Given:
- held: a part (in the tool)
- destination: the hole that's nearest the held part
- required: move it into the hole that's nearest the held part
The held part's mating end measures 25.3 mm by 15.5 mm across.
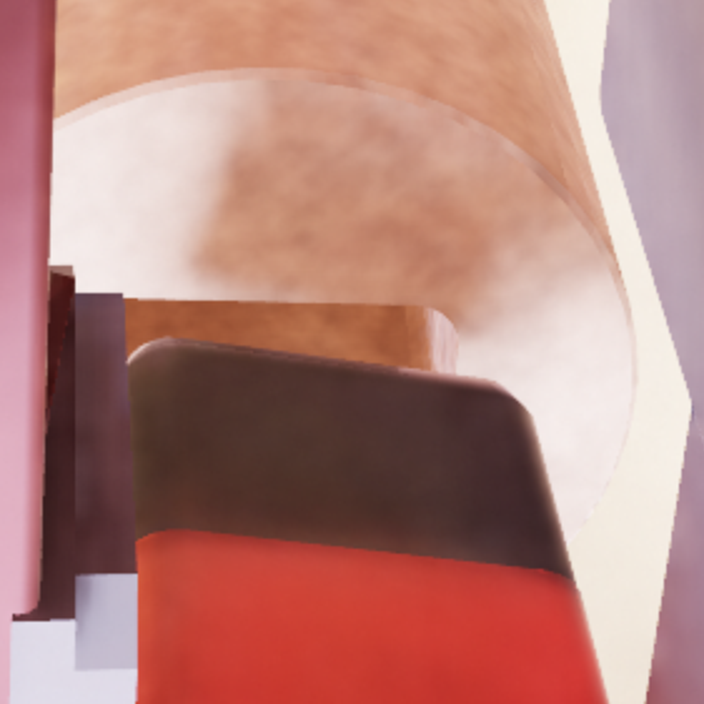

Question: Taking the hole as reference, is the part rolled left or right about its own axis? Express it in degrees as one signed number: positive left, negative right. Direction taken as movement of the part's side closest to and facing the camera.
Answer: -12
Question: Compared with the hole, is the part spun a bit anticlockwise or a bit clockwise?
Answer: clockwise
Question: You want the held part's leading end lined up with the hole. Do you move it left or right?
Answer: left
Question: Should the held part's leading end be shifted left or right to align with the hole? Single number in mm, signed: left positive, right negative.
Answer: 2.4
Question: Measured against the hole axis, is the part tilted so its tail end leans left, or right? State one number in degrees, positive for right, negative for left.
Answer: 4
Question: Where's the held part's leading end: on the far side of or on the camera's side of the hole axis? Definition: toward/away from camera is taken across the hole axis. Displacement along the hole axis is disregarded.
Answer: camera's side
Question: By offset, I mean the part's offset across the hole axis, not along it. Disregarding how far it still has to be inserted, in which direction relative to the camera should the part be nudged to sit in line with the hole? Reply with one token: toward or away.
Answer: away
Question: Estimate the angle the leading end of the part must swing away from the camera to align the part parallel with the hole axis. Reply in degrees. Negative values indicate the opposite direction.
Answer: 5
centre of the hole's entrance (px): (263, 399)
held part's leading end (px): (302, 435)
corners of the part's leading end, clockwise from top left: (132, 317), (527, 371), (457, 542), (79, 498)
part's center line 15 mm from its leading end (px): (329, 645)
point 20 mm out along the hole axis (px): (265, 626)
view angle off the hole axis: 40°
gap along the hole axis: 14.3 mm
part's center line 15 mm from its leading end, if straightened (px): (309, 629)
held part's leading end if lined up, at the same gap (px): (264, 554)
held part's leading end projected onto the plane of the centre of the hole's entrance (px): (296, 287)
